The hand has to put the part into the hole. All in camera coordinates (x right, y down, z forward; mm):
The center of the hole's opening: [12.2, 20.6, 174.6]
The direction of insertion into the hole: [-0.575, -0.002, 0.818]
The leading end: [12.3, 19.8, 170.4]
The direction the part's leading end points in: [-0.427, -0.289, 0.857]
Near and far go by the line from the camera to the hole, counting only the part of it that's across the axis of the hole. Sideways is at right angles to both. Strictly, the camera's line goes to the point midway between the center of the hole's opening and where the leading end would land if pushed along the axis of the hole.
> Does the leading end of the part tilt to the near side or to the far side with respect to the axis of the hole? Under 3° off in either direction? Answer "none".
far side

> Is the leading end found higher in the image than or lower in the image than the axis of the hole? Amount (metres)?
higher, 0.0004 m

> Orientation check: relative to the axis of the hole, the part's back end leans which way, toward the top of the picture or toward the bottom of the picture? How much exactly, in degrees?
down, 18°

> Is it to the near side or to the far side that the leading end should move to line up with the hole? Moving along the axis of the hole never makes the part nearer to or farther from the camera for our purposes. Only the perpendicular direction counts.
far side
